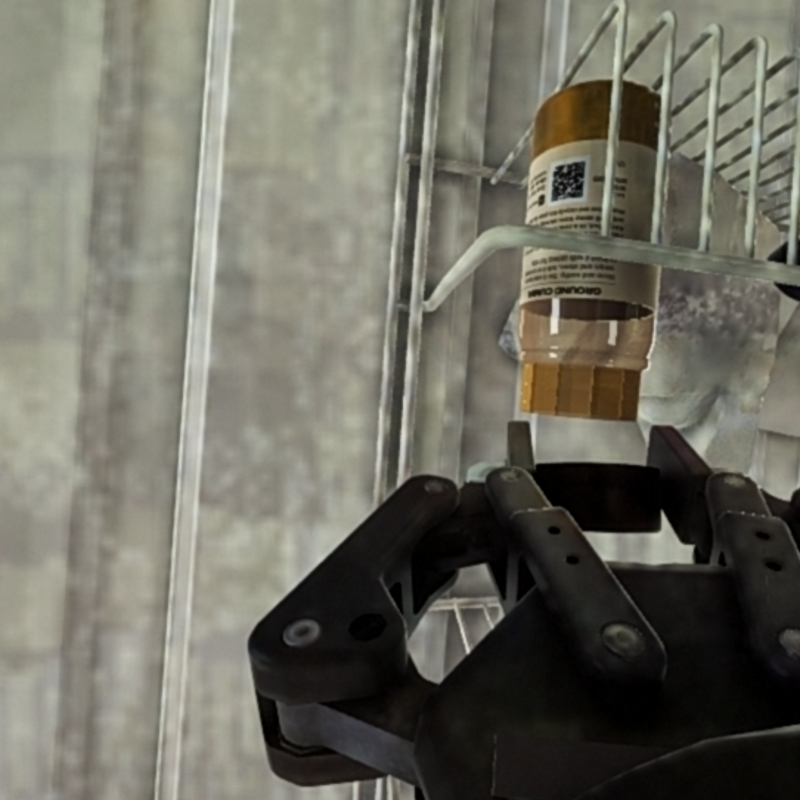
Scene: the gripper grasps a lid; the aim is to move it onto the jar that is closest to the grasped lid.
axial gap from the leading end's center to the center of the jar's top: 17.3 mm
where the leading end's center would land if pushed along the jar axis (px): [594, 417]

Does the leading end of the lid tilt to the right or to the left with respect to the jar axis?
left
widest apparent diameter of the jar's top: 117 px
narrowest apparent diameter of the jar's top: 4 px
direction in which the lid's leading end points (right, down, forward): [0.04, -0.98, 0.21]
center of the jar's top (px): [578, 415]
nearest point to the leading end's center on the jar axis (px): [573, 467]
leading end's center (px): [589, 469]

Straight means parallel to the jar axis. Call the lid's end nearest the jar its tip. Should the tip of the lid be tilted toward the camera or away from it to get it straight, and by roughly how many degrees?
Toward the camera, 13.0°

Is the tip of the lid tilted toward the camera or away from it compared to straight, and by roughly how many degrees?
Away from the camera, 13.0°
